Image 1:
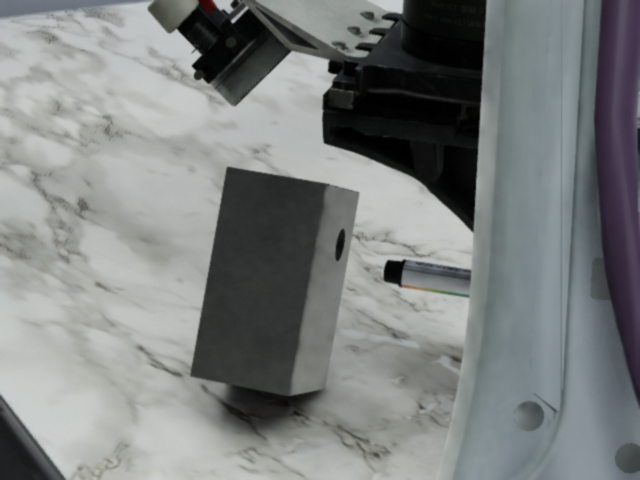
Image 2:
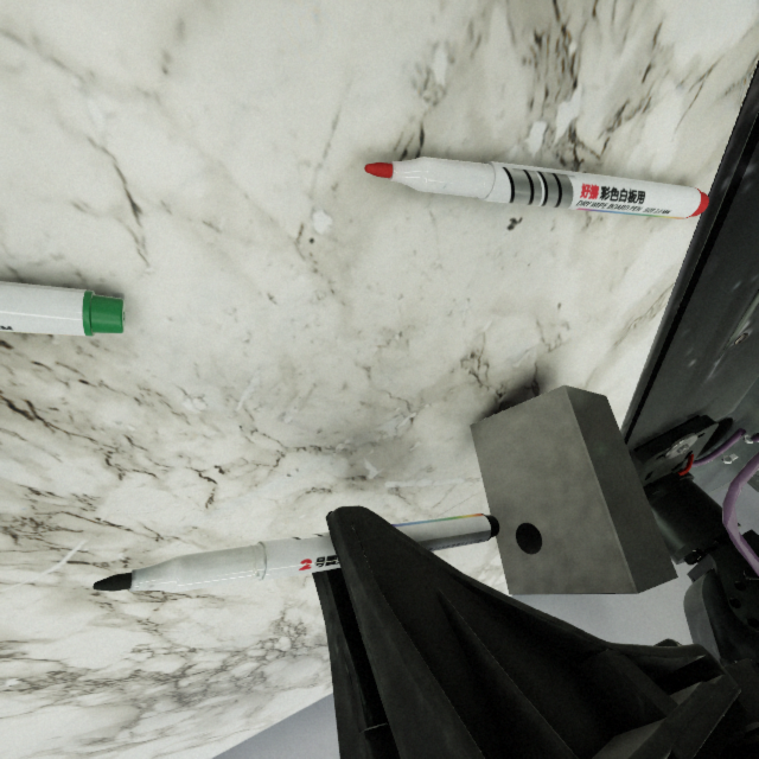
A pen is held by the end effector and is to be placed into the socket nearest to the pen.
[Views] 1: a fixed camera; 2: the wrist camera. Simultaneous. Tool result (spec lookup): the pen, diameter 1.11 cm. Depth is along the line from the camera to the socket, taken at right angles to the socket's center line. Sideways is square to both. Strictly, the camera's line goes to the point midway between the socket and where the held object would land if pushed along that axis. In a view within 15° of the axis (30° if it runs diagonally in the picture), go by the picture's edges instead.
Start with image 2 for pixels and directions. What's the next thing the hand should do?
Move the pen 6.8 mm toward the bottom of the picture and 3.1 mm to the near side. Then guide it straight in.
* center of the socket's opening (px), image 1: [340, 244]
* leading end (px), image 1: [386, 270]
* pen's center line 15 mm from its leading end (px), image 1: [423, 276]
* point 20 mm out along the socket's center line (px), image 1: [389, 253]
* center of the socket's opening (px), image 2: [528, 538]
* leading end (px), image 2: [491, 525]
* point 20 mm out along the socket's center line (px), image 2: [500, 542]
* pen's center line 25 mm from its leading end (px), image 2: [450, 531]
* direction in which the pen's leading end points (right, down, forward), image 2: [0.80, 0.13, 0.59]
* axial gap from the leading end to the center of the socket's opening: 19.2 mm
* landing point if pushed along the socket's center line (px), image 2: [518, 522]
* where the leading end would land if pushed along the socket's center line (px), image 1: [338, 262]
